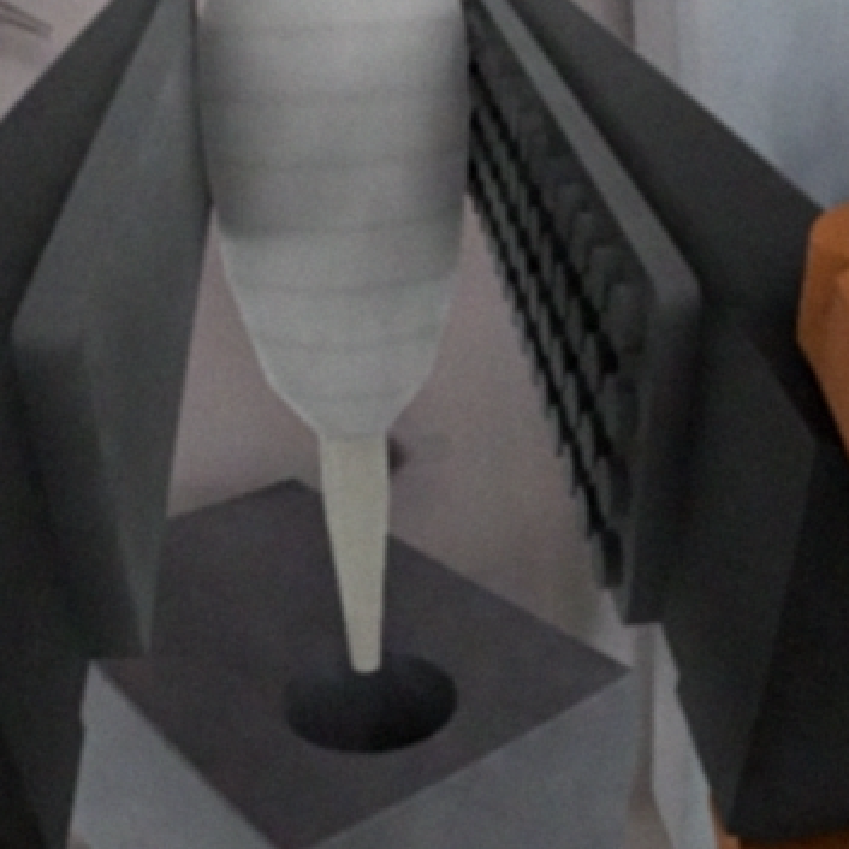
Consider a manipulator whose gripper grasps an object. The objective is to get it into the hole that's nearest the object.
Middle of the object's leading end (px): (365, 664)
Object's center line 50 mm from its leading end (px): (341, 206)
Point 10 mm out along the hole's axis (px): (364, 625)
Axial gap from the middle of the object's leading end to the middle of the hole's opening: 6.8 mm
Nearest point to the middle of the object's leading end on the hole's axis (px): (366, 649)
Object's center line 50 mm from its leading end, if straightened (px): (341, 207)
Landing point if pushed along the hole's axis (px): (368, 714)
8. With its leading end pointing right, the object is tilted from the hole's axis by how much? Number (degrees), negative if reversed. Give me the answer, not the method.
0.0
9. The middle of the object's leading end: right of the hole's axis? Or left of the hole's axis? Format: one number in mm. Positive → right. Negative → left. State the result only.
-0.1
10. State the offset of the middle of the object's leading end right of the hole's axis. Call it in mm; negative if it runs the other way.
-0.1
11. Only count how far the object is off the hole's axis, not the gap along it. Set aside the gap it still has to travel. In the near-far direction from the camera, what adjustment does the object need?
Move it farther from the camera.
